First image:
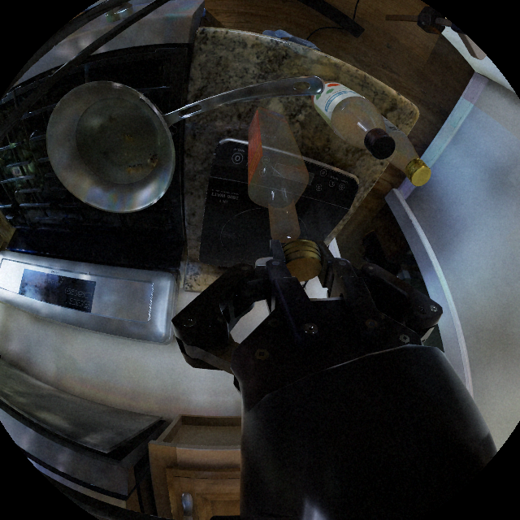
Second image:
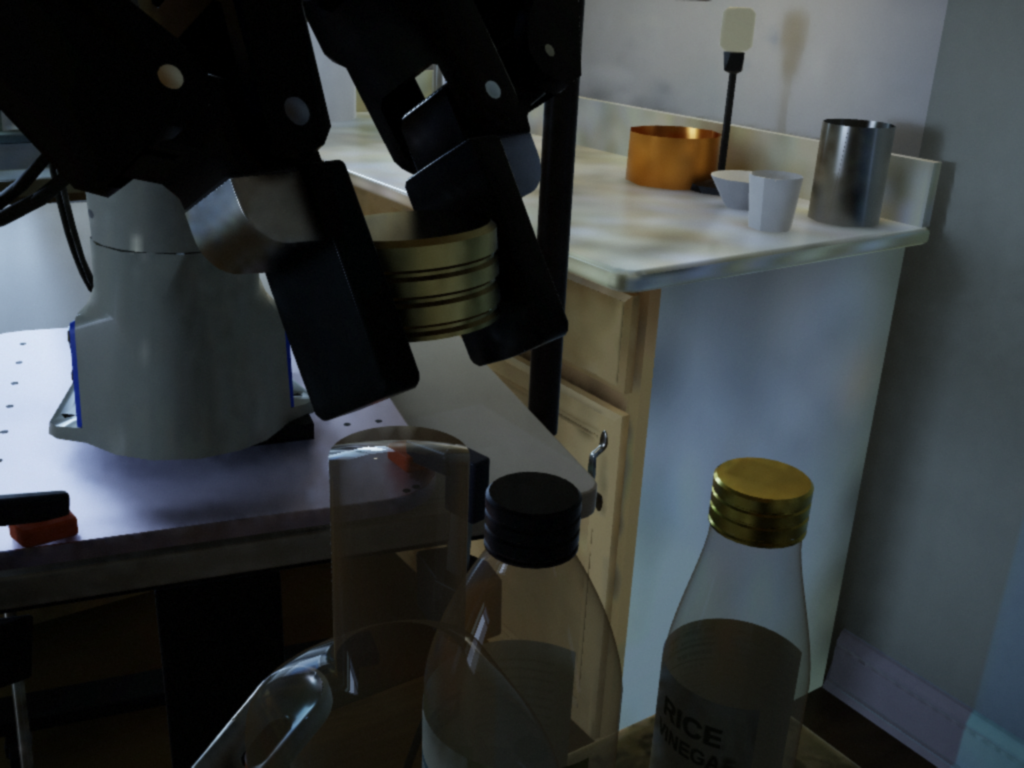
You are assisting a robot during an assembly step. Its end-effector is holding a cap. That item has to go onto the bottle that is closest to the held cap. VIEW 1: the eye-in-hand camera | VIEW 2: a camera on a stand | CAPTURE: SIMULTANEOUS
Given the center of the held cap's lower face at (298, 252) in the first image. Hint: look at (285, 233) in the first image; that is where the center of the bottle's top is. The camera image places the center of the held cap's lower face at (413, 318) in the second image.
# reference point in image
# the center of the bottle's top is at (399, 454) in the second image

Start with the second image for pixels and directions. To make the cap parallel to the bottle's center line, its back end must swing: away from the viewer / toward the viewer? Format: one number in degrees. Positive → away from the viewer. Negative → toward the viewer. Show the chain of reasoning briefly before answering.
If it were straight, the cap would be seen about 72° from end-on
It's seen about 75° from end-on
Its back end leans 75 - 72 = 3° away from the viewer, so its leading end points toward the viewer
=> -3

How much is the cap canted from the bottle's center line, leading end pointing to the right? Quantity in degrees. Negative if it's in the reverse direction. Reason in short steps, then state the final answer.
Leading end at (413, 318)
10 mm back along its center line: (408, 262)
If it were straight, that would be at (413, 263)
The difference has a component of 5.0 px to the left
At about 5.83 px/mm, that's 5.0 / 5.83 = 0.9 mm
Its back end leans asin(0.9 / 10) = 5° that way, so its leading end points to the right
=> 5

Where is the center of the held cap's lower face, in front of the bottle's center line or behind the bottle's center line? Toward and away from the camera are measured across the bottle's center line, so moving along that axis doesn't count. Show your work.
The second image: leading end at (413, 318), bottle at (399, 454)
The first image: leading end at (298, 252), bottle at (285, 233)
Let g be the gap along the axis, d the offset away from the second image's camera, and s the offset to the right in the second image
s ≈ 2.3 mm
In the second image it looks 23.8 mm out along the axis: 0.9 g + 0.43 d = 23.8
In the first image it looks 7.9 mm across the axis (right is positive): 0.8 d + 0.6 s = 7.9
Solving: g = 22.6 mm, d = 8.2 mm
=> Behind

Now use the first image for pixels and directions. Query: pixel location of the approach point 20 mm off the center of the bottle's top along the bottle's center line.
(288, 253)

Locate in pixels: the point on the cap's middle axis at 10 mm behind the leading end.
(300, 263)

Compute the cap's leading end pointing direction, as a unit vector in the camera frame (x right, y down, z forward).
[-0.01, -0.79, 0.62]

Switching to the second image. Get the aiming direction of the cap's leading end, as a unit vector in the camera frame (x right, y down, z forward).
[0.05, 0.94, 0.33]

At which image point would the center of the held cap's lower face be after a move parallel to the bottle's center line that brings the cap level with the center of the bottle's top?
(412, 435)

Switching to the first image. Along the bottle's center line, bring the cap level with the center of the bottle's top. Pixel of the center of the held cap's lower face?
(294, 230)
